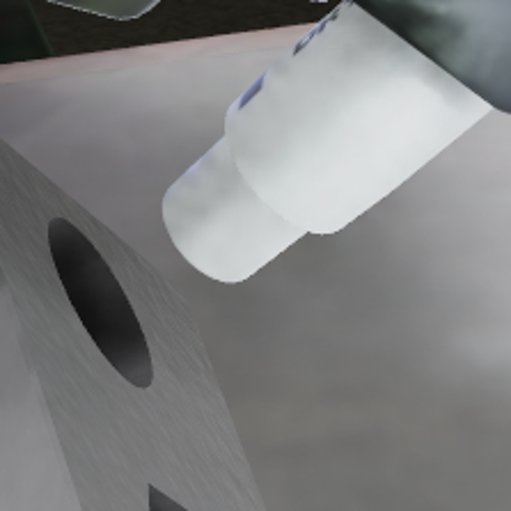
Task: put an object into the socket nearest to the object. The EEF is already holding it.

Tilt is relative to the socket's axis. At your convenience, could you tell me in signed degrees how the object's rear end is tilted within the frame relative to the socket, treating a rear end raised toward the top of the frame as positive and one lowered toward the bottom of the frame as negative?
+9°
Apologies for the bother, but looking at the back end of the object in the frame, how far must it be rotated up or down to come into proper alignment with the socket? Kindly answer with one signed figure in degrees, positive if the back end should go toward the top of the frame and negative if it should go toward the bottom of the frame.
-9°
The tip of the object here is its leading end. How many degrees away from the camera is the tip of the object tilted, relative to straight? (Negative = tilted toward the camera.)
20°
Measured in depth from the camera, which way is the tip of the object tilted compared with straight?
Away from the camera
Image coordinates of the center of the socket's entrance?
(101, 302)
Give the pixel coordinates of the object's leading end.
(203, 236)
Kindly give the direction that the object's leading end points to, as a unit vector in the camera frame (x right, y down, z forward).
[-0.62, 0.56, 0.55]
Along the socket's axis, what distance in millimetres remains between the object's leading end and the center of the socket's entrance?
14.1 mm
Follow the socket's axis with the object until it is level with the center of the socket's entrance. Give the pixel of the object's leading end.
(97, 295)
